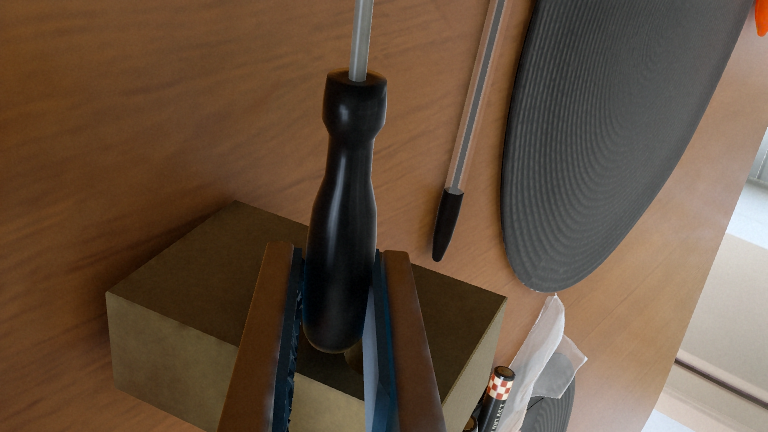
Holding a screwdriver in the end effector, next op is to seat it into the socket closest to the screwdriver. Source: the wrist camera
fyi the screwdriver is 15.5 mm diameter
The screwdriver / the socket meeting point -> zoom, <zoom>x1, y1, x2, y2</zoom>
<zoom>170, 100, 470, 400</zoom>
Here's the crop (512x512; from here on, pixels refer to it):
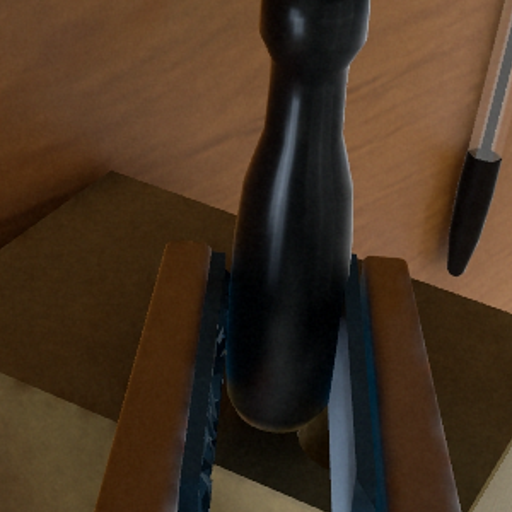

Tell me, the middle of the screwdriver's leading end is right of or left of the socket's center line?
left

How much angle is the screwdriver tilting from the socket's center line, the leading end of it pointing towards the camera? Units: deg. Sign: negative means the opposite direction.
1

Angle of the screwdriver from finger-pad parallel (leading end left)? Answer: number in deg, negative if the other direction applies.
-1

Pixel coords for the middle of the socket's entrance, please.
[355, 436]

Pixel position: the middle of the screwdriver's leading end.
[277, 411]

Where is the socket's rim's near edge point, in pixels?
[352, 476]

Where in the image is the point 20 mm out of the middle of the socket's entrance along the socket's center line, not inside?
[370, 321]

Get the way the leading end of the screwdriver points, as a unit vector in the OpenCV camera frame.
[-0.11, 0.86, 0.50]

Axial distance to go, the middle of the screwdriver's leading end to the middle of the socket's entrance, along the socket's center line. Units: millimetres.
3 mm

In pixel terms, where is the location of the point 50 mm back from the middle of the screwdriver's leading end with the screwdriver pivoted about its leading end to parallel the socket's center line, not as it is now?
[306, 90]

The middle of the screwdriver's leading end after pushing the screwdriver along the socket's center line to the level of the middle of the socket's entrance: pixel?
[275, 426]
